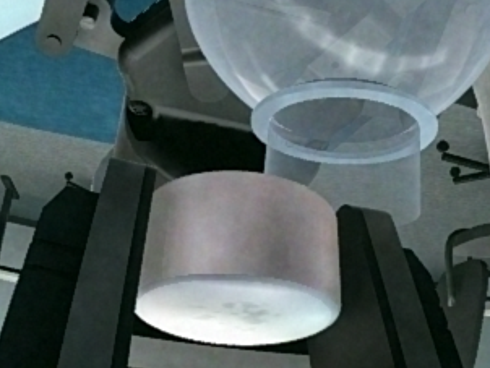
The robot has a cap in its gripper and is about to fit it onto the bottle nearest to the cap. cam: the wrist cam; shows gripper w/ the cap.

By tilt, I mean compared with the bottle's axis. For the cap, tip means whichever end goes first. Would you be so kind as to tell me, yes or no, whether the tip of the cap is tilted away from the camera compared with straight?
Yes
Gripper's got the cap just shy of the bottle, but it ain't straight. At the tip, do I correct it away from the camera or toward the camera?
Toward
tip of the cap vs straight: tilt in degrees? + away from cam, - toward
+15.7°
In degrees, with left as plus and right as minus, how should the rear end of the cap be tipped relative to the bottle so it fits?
+4.5°
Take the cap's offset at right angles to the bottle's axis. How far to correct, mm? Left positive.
-15.5 mm
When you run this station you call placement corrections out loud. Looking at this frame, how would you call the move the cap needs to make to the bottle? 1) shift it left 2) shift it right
2
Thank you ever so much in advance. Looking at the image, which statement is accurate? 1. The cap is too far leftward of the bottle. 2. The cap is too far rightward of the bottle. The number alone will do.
1
